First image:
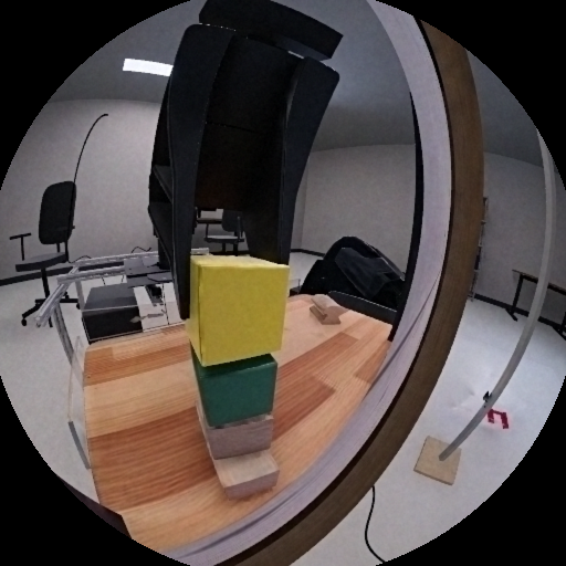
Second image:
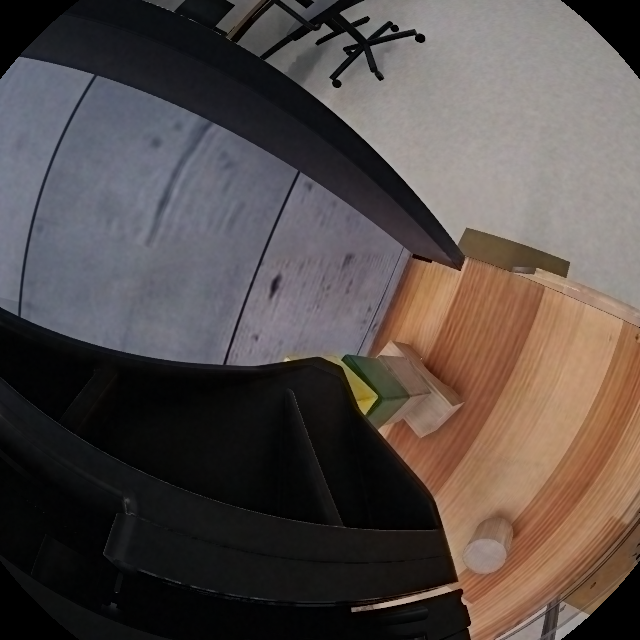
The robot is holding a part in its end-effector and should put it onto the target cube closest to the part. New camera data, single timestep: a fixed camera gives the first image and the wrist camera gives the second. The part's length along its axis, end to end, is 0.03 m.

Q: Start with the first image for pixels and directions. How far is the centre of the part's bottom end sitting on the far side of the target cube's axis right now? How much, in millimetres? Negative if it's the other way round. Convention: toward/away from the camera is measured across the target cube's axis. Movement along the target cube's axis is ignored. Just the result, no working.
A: 0.5
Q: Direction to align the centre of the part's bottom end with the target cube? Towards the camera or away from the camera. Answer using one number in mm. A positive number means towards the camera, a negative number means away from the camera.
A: 0.5
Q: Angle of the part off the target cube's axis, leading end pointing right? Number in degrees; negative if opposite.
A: -1.8
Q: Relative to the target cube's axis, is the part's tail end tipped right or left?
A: Right
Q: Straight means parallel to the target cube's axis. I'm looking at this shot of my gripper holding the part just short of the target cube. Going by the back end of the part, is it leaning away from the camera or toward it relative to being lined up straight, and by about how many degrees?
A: Away from the camera, 4.7°
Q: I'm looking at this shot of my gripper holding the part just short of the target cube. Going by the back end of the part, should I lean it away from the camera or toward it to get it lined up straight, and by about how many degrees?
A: Toward the camera, 4.7°
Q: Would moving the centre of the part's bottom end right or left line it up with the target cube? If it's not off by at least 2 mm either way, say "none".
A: none
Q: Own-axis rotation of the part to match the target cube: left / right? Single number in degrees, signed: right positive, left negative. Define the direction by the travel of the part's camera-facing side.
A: -6.6
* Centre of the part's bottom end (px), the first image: (229, 340)
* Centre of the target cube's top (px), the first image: (228, 347)
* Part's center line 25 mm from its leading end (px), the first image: (230, 273)
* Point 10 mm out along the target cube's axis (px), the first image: (227, 324)
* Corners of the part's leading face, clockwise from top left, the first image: (185, 328), (246, 321), (282, 351), (202, 368)
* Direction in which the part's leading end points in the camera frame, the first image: [-0.10, 0.98, 0.19]
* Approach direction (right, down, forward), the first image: [-0.09, 0.96, 0.27]
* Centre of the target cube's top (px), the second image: (344, 396)
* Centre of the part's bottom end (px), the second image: (340, 398)
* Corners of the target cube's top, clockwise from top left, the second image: (345, 352), (383, 400), (343, 440), (313, 393)
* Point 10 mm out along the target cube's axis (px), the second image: (330, 397)
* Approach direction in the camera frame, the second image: [0.69, 0.17, 0.70]
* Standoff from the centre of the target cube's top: 2.9 mm
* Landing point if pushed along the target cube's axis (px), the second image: (344, 398)
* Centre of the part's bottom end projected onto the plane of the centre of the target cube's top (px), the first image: (229, 346)
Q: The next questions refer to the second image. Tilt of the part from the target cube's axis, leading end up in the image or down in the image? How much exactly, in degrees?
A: Up, 5.0°
